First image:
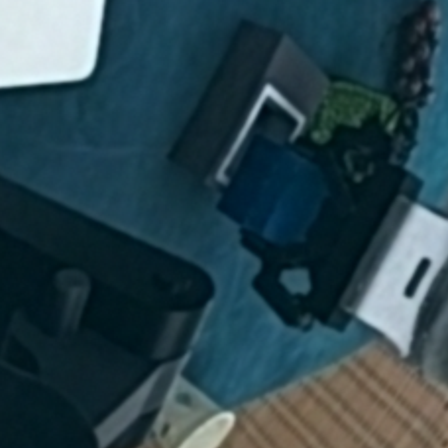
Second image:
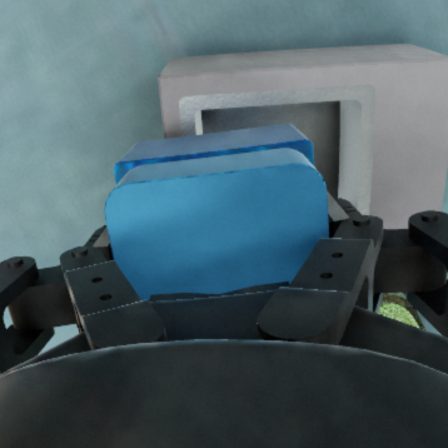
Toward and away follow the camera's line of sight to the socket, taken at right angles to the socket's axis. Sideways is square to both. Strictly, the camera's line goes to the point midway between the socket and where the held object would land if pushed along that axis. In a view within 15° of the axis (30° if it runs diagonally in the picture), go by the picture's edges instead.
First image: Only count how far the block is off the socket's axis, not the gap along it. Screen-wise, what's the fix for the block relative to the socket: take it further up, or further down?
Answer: Take it further up on the screen.
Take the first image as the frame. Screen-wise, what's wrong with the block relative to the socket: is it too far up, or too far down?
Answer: It's too far down on the screen.
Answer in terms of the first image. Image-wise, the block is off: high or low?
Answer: Low
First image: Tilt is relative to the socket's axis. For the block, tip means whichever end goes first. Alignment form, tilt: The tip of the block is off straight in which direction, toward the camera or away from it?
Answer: The tip is off straight by 8° away from the camera.
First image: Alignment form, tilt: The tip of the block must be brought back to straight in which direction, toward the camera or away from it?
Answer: The tip must be brought back 8° toward the camera.
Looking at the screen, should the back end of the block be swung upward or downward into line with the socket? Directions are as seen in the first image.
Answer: downward
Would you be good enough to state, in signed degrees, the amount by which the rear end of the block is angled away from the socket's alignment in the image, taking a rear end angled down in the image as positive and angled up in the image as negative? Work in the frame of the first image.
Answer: -2°
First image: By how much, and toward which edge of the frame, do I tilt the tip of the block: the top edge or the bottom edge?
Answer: 2° toward the top edge
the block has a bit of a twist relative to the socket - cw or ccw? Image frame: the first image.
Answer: ccw
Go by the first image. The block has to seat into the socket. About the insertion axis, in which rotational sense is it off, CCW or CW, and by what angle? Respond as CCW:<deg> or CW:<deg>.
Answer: CCW:3
